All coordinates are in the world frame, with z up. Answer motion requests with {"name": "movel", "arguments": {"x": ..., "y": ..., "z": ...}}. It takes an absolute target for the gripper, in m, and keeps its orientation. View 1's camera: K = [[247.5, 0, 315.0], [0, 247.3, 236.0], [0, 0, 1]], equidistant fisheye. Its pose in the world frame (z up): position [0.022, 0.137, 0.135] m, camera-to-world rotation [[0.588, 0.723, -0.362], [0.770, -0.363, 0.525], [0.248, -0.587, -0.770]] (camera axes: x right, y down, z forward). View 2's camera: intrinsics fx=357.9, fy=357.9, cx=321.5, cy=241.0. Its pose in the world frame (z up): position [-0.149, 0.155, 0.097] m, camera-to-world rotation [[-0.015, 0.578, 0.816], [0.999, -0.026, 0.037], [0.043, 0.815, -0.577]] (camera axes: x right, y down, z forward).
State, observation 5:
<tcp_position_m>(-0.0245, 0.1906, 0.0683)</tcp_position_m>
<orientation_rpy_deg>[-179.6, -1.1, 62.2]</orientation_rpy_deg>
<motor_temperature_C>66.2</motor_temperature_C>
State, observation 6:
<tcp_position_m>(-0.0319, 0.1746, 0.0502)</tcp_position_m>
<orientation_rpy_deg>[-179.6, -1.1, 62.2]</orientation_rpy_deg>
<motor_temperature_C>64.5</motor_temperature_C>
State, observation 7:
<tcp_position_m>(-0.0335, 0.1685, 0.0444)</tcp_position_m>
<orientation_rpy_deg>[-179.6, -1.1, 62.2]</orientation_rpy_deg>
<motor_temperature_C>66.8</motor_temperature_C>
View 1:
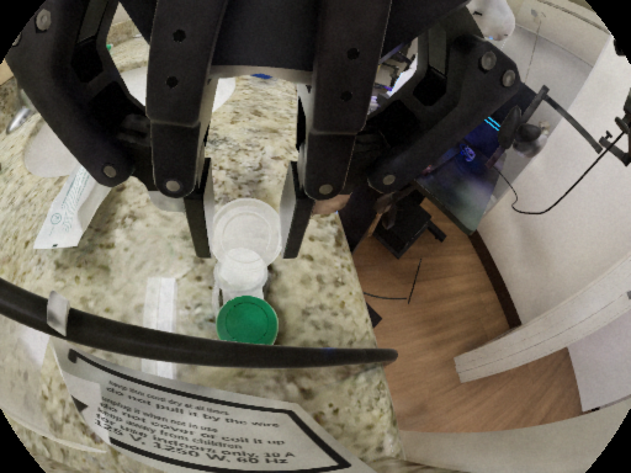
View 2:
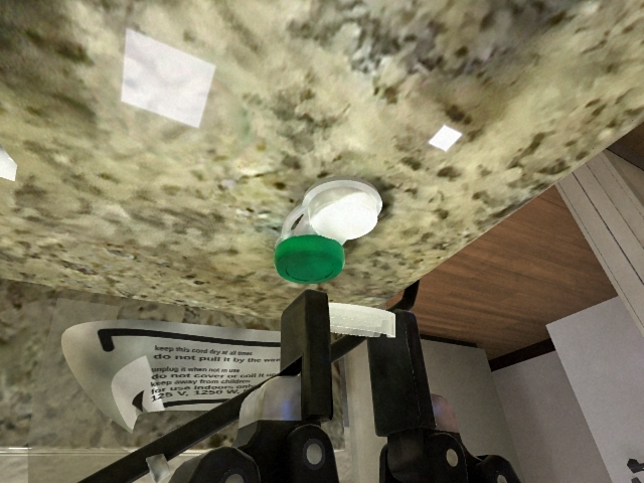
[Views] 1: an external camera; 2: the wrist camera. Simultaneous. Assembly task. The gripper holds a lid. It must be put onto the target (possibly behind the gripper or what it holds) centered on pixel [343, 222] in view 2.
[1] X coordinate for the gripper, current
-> -0.0335
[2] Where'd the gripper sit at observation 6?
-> (-0.0319, 0.1746, 0.0502)
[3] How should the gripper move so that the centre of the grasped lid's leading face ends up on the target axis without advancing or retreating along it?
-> {"name": "movel", "arguments": {"x": -0.0391, "y": 0.1687, "z": 0.0444}}
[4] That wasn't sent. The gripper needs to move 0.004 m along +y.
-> {"name": "movel", "arguments": {"x": -0.0335, "y": 0.1725, "z": 0.0444}}
